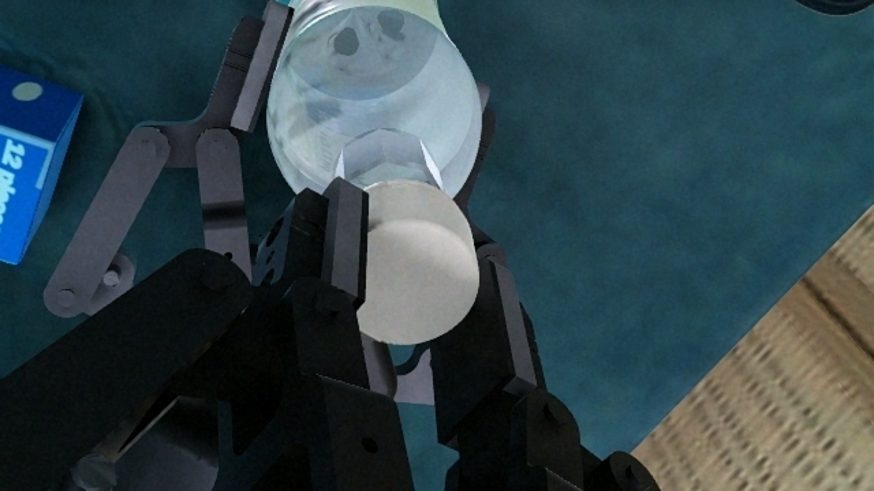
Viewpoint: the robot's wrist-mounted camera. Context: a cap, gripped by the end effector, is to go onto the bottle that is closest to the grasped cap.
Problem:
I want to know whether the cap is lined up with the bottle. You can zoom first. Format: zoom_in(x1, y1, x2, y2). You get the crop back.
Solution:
zoom_in(260, 90, 500, 330)
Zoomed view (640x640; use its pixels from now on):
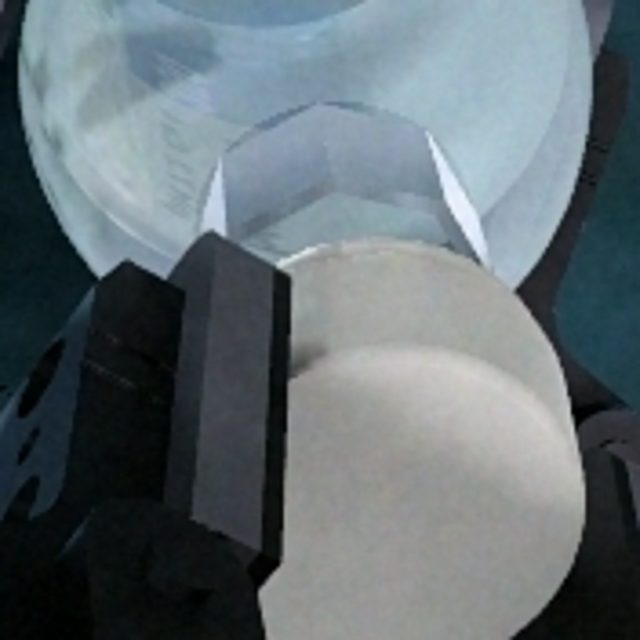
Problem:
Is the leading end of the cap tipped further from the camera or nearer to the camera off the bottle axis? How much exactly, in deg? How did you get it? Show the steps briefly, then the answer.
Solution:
If it were straight, the cap would be seen about 31° from end-on
It's seen about 30° from end-on
Its rear end leans 31 - 30 = 1° nearer to the camera, so its leading end points further from the camera
Answer: Further, 1 degree
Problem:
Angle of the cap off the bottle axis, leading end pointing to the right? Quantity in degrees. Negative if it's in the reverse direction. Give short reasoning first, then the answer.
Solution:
Leading end at [372, 400]
10 mm back along its center line: [381, 463]
If it were straight, that would be at [384, 464]
The difference has a component of 2.6 px to the left
At about 12.79 px/mm, that's 2.6 / 12.79 = 0.2 mm
Its rear end leans asin(0.2 / 10) = 1° that way, so its leading end points to the right
Answer: 1
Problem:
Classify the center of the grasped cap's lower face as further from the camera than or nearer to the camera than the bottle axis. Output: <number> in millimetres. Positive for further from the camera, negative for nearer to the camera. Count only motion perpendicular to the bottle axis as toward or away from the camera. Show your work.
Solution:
Leading end at [372, 400], bottle at [349, 313]
Gap along the axis ≈ 9.3 mm
Pushed straight on, it lands at [361, 345]
Its miss has a component of 33.4 px further from the camera
Scale that way ≈ 10.3 px/mm
Offset = 33.4 / 10.3 = 3.2 mm
Answer: 3.2
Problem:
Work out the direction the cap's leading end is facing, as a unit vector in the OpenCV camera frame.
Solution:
[-0.11, -0.50, 0.86]
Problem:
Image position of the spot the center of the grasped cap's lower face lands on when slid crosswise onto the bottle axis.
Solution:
[359, 367]
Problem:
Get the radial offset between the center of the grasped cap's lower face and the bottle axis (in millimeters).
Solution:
3.3 mm
